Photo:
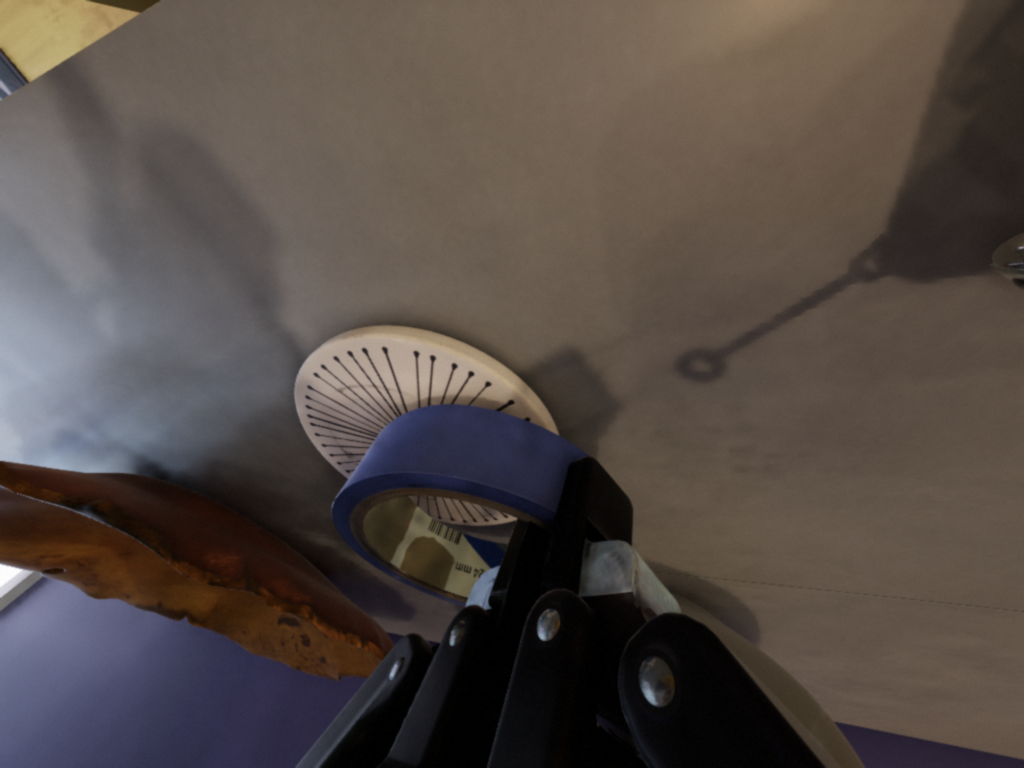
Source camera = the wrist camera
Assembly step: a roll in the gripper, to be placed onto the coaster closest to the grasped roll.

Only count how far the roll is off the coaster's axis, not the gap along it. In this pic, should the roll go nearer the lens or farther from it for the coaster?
Nearer

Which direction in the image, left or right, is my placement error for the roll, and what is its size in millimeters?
Right, 29 mm

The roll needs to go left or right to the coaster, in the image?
Left
